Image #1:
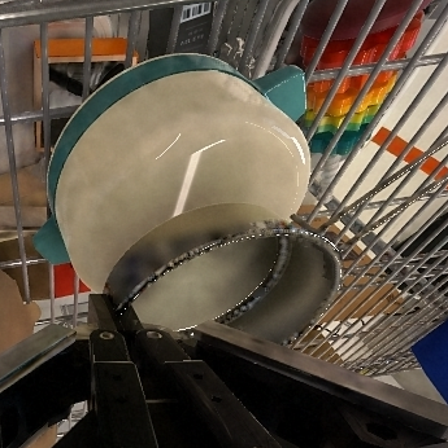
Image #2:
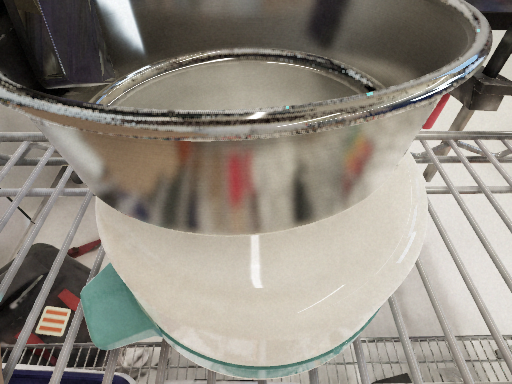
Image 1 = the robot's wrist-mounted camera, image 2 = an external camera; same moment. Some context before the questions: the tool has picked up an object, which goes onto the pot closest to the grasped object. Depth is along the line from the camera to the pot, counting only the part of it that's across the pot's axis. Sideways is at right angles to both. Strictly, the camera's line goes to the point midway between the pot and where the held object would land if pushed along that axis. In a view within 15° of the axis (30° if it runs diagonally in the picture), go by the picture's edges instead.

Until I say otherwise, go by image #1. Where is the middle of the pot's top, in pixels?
[190, 239]

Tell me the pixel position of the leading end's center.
[190, 279]

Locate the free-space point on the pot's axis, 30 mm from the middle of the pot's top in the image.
[218, 283]

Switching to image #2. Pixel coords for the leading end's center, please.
[241, 118]

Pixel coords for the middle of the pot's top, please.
[262, 154]

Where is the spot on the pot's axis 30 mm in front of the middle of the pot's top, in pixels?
[266, 75]

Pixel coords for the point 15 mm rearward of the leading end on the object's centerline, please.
[238, 66]

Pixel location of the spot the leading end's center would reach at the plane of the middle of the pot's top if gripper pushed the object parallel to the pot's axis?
[242, 167]

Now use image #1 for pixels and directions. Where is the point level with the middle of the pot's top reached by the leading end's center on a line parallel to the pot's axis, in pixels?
[173, 251]

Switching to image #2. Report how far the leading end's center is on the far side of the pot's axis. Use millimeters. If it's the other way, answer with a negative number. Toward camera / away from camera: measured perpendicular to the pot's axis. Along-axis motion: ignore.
-6.5

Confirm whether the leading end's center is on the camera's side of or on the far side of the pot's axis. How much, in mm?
6.5 mm to the camera's side

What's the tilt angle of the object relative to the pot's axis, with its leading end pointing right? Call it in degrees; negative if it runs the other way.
2

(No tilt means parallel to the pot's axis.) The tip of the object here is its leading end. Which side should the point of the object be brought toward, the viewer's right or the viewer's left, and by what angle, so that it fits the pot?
The viewer's left, 2°

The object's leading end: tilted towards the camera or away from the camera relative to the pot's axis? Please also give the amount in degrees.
5 deg towards

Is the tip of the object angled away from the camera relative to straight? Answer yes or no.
no
